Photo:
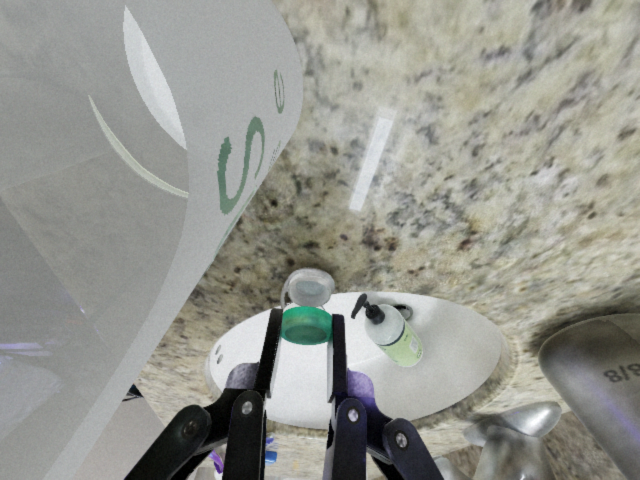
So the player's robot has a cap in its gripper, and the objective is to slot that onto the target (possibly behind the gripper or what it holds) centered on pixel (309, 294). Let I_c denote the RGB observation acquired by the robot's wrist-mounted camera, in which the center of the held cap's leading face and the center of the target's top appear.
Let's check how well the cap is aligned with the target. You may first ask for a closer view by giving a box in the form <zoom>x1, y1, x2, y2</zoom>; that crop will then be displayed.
<zoom>250, 270, 350, 370</zoom>
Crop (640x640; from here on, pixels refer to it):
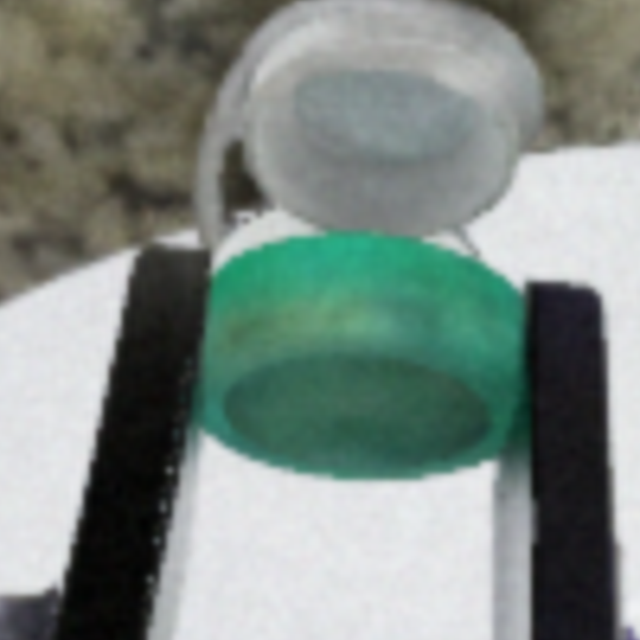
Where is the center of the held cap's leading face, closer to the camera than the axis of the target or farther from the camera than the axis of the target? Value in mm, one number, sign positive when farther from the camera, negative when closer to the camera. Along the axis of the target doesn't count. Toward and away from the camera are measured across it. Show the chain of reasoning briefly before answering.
Leading end at (365, 317), target at (380, 158)
Gap along the axis ≈ 12.4 mm
Pushed straight on, it lands at (375, 206)
Its miss has a component of 48.1 px farther from the camera
Scale that way ≈ 6.56 px/mm
Offset = 48.1 / 6.56 = 7.3 mm
Final answer: 7.3
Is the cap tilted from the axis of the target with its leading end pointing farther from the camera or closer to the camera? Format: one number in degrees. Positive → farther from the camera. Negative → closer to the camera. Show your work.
If it were straight, the cap would be seen about 57° from end-on
It's seen about 63° from end-on
Its back end leans 63 - 57 = 6° farther from the camera, so its leading end points closer to the camera
Final answer: -6
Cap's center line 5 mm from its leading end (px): (360, 370)
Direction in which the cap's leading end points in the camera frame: [0.03, -0.68, 0.73]
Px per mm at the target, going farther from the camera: 6.8
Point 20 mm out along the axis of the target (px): (362, 347)
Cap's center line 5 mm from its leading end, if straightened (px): (360, 367)
